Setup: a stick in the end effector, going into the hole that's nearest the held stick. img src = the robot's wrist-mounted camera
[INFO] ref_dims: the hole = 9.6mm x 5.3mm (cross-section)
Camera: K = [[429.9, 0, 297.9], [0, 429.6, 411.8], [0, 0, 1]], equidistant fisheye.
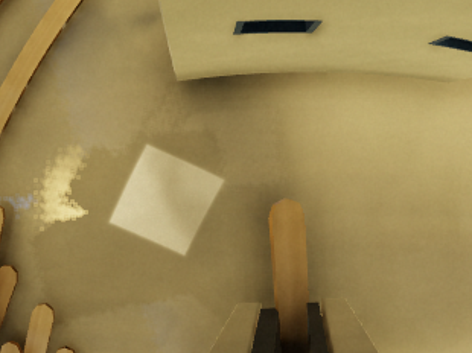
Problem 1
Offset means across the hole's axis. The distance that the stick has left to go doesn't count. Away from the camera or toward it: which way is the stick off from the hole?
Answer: away
